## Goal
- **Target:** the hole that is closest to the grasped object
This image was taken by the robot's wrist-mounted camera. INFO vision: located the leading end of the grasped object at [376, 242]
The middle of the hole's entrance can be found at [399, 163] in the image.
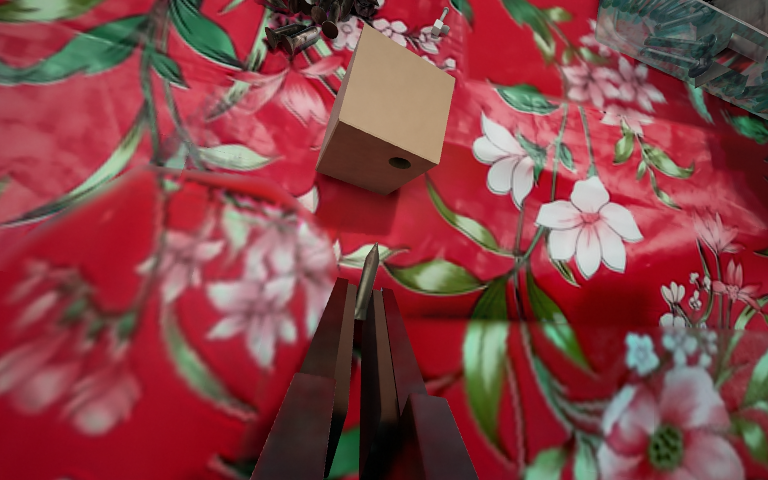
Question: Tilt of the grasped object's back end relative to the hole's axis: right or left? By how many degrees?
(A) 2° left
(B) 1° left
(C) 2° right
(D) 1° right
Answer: A
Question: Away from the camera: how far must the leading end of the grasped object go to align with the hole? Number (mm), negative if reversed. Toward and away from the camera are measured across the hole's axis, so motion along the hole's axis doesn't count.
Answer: -0.4
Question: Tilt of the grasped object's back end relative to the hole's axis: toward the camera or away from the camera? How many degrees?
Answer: away, 13°
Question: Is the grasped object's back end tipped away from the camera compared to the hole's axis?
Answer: yes
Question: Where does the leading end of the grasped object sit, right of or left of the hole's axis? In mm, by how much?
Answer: left, 1.7 mm
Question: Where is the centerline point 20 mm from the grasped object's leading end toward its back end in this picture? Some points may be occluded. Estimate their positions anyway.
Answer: [361, 302]
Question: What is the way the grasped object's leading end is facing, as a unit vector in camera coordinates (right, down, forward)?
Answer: [0.25, -0.97, -0.05]
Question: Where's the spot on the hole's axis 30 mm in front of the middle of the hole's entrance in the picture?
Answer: [380, 250]
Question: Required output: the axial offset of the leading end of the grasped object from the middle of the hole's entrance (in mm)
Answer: 27.6 mm
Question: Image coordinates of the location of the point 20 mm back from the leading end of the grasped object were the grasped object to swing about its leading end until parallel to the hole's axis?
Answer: [362, 305]
